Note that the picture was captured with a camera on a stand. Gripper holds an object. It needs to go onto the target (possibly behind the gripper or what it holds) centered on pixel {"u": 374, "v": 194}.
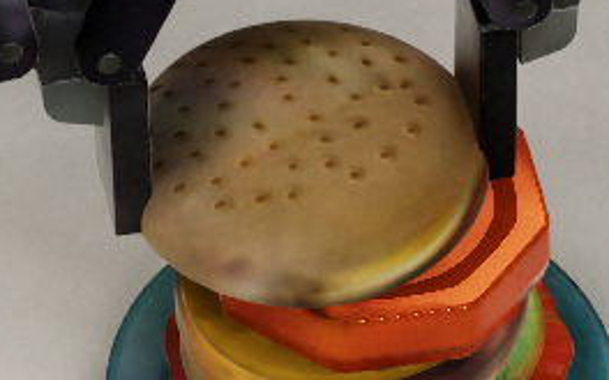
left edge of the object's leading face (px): x=119, y=183
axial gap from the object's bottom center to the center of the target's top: 3.0 mm
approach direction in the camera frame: [0.00, 0.69, 0.72]
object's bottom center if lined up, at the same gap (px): x=375, y=183
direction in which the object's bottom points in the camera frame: [0.02, 0.74, 0.67]
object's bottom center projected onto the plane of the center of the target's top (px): x=304, y=195

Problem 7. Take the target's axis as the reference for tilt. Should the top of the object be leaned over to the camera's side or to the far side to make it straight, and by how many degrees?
To the camera's side, 4 degrees.

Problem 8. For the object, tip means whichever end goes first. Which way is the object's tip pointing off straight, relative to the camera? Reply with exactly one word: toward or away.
toward
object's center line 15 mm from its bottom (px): x=303, y=124
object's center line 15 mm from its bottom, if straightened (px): x=304, y=127
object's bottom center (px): x=304, y=184
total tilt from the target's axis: 4°
